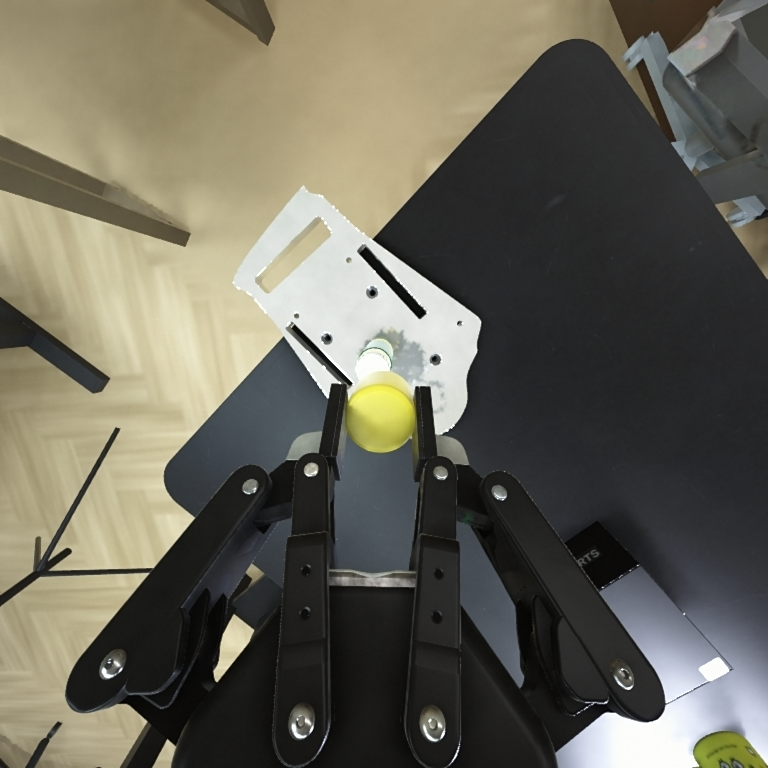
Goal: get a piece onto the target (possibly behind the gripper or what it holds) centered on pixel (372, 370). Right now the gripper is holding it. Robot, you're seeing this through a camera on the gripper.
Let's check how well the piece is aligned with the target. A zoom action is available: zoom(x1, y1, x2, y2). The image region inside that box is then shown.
zoom(330, 330, 440, 440)
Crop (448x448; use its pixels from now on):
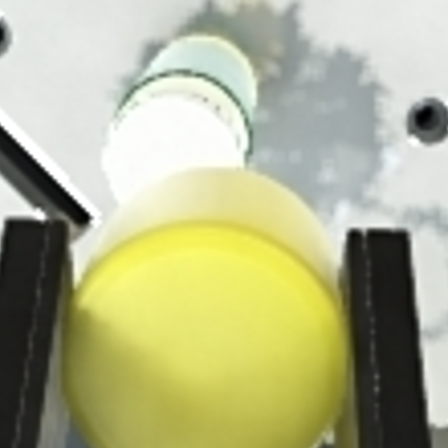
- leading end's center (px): (213, 286)
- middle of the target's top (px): (172, 163)
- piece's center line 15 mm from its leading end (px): (208, 324)
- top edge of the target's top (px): (171, 98)
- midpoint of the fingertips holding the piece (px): (206, 262)
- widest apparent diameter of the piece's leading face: 248 px
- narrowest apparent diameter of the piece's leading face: 236 px
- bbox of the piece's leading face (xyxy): [90, 165, 336, 401]
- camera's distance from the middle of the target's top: 23.4 cm
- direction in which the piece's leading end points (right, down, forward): [0.03, -0.24, 0.97]
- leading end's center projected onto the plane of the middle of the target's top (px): (229, 168)

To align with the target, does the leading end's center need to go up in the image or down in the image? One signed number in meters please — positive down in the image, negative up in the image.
-0.0009

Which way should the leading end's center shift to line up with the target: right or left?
left

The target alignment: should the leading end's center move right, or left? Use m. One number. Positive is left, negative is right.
0.0106
